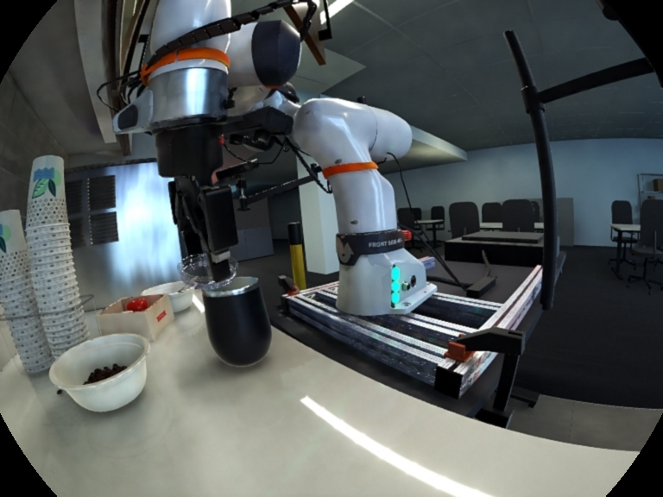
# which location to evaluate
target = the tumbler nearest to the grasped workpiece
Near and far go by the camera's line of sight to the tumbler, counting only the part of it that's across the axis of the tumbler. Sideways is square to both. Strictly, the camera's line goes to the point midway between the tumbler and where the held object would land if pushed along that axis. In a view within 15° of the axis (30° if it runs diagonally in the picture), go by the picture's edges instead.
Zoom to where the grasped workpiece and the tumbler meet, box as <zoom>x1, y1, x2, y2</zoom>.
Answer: <zoom>120, 190, 300, 370</zoom>
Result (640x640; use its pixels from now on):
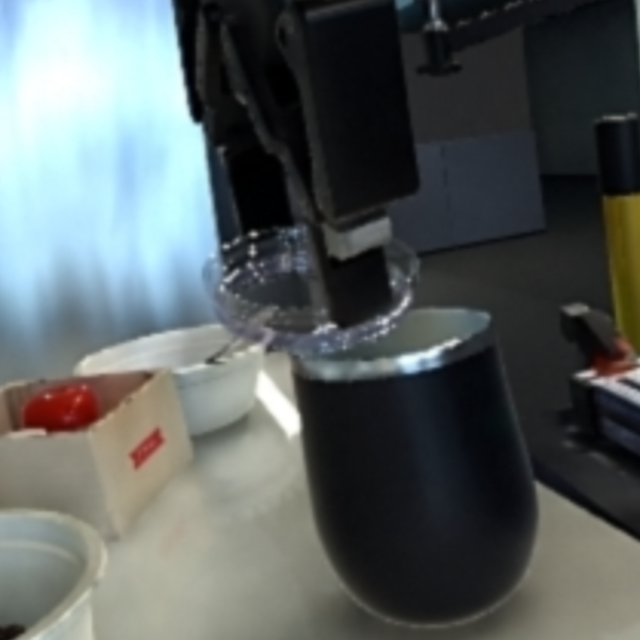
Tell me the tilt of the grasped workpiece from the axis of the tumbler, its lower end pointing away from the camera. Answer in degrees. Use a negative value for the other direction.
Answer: 15
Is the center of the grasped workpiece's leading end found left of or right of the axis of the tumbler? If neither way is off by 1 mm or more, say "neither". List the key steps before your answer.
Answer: Lower end at [313, 308], tumbler at [390, 332]
Gap along the axis ≈ 14.9 mm
Pushed straight in, it lands at [320, 349]
Its miss has a component of 71.9 px left
Scale that way ≈ 2.68 px/mm
Offset = 71.9 / 2.68 = 26.8 mm
So: left
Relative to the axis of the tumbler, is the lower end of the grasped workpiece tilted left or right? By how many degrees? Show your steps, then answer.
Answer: Lower end at [313, 308]
10 mm back along its center line: [311, 282]
If it were straight, that would be at [308, 281]
The difference has a component of 3.0 px right
At about 2.76 px/mm, that's 3.0 / 2.76 = 1.1 mm
Its back end leans asin(1.1 / 10) = 6° that way, so its lower end points left
So: left, 6 degrees
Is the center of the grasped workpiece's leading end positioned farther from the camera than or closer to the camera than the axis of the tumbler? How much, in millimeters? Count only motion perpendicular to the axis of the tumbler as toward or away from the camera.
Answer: Hard to tell from this view: probably between 19.0 mm closer and 3.0 mm farther. I'd look again from closer, or from another side.
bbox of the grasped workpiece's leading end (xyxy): [218, 271, 407, 354]
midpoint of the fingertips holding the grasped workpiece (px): [315, 301]
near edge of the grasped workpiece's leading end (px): [314, 354]
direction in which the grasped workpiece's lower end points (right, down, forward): [-0.13, 0.95, 0.30]
